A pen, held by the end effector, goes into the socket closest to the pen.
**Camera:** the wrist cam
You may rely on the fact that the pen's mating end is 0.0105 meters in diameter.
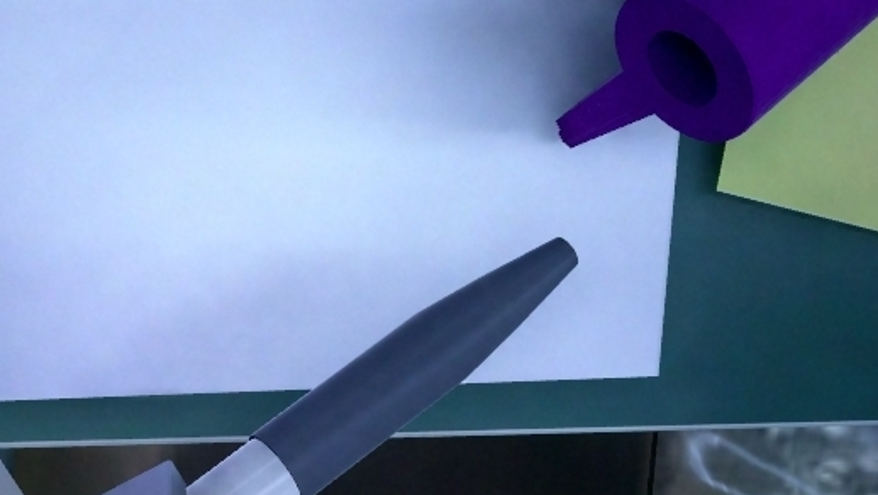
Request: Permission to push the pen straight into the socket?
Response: No. Swing the pen's tail end 3° toward the bottom of the picture and 2° toward the viewer, pivoting on its leading end. Shift the pen 8 mm toward the top of the picture. Then guide it straight in.
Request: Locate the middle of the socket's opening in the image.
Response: (681, 69)
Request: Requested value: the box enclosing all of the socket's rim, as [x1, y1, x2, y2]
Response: [647, 30, 717, 106]
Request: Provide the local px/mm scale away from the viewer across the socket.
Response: 4.6
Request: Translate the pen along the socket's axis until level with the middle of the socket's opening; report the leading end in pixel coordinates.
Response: (722, 117)
